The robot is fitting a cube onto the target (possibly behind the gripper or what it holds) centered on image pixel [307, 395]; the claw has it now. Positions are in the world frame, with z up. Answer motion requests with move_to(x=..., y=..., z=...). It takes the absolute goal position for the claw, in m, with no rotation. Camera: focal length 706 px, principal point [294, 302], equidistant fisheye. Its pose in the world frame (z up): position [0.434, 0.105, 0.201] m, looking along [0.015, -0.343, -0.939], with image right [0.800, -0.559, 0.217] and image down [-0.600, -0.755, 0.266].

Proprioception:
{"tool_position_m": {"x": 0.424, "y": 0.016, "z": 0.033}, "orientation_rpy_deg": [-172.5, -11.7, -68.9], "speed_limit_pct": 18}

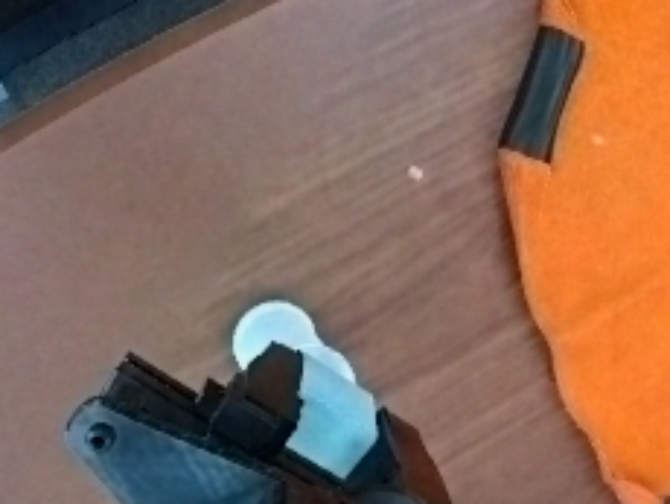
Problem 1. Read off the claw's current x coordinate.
0.424 m

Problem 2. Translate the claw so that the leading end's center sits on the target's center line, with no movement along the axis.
move_to(x=0.424, y=0.016, z=0.033)

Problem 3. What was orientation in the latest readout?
[-172.5, -11.7, -68.9]
